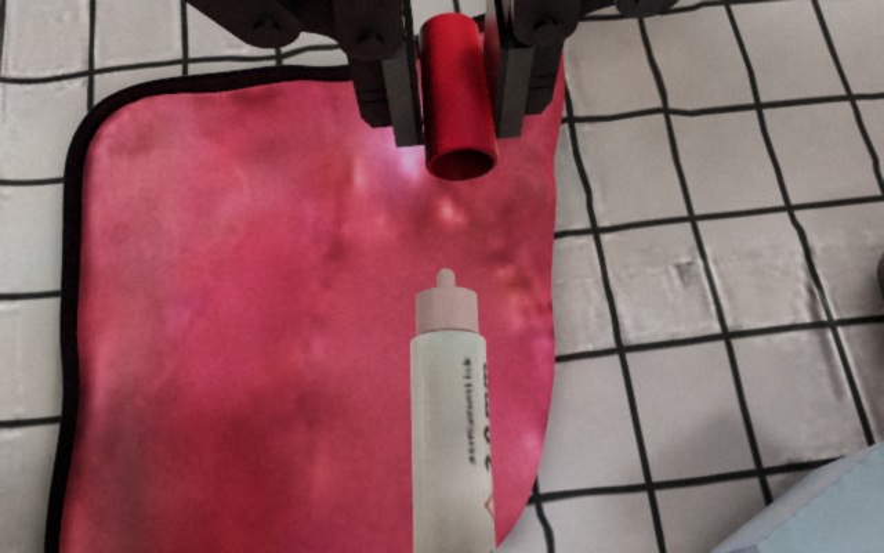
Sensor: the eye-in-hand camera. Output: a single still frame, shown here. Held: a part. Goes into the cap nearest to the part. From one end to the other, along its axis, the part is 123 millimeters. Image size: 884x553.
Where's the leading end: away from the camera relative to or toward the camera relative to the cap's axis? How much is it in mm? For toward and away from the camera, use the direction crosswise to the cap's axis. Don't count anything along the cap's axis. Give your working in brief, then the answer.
Leading end at (445, 268), cap at (462, 165)
Gap along the axis ≈ 25.9 mm
Pushed straight in, it lands at (435, 158)
Its miss has a component of 9.7 px toward the camera
Scale that way ≈ 2.19 px/mm
Offset = 9.7 / 2.19 = 4.4 mm
Answer: toward, 4.4 mm
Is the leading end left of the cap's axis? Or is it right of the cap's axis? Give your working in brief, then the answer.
Leading end at (445, 268), cap at (462, 165)
Gap along the axis ≈ 25.9 mm
Pushed straight in, it lands at (435, 158)
Its miss has a component of 26.4 px left
Scale that way ≈ 4.55 px/mm
Offset = 26.4 / 4.55 = 5.8 mm
Answer: left
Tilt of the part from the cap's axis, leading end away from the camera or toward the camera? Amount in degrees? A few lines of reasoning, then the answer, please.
If it were straight, the part would be seen about 69° from end-on
It's seen about 70° from end-on
Its tail end leans 70 - 69 = 1° away from the camera, so its leading end points toward the camera
Answer: toward, 1°
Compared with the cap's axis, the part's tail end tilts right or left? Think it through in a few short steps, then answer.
Leading end at (445, 268)
50 mm back along its center line: (453, 520)
If it were straight, that would be at (468, 519)
The difference has a component of 15.1 px left
At about 5.38 px/mm, that's 15.1 / 5.38 = 2.8 mm
Its tail end leans asin(2.8 / 50) = 3° that way, so its leading end points right
Answer: left
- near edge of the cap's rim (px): (461, 149)
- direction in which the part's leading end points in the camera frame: [-0.03, -0.94, 0.34]
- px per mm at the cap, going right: 4.5
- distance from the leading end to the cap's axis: 7.3 mm
